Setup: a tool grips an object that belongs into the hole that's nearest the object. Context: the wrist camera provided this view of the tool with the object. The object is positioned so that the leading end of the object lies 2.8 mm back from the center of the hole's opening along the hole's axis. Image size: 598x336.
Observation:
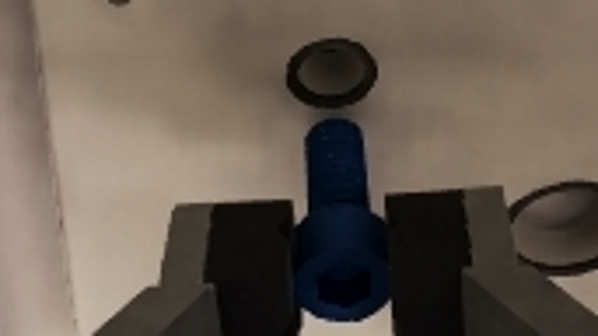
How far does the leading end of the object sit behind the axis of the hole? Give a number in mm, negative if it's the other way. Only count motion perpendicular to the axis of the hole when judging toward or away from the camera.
9.8
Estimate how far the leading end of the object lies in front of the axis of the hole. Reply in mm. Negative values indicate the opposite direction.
-9.8
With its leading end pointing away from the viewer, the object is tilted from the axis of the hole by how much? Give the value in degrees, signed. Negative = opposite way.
6
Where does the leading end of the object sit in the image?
(334, 140)
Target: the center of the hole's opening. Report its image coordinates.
(331, 74)
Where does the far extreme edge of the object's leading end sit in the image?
(335, 163)
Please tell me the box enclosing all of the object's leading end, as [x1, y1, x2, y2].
[305, 117, 363, 163]
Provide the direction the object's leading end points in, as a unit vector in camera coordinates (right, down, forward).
[-0.02, -0.55, 0.83]
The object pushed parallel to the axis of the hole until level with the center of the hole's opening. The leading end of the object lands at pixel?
(333, 126)
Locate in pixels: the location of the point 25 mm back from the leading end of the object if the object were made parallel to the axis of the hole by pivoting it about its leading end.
(343, 284)
